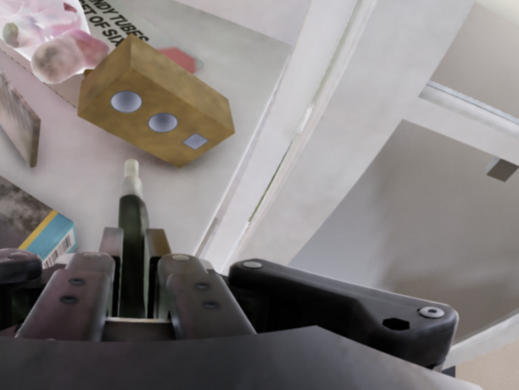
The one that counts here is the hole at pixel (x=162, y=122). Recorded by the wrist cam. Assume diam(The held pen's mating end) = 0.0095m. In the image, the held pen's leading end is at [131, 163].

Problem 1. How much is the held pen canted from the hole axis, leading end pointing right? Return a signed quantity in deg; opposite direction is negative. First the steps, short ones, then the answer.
Leading end at [131, 163]
50 mm back along its center line: [131, 260]
If it were straight, that would be at [132, 267]
The difference has a component of 0.3 px right
At about 2.66 px/mm, that's 0.3 / 2.66 = 0.1 mm
Its back end leans asin(0.1 / 50) = 0° that way
So: 0

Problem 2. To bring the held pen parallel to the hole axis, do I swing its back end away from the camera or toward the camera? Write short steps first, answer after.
If it were straight, the held pen would be seen about 54° from end-on
It's seen about 47° from end-on
Its back end leans 54 - 47 = 7° toward the camera, so its leading end points away from the camera
So: Away
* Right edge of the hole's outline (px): [177, 122]
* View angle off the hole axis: 49°
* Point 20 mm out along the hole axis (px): [165, 156]
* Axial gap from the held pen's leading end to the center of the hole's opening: 23.3 mm
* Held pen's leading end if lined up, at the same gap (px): [165, 162]
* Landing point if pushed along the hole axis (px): [131, 123]
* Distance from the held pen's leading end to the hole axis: 15.1 mm
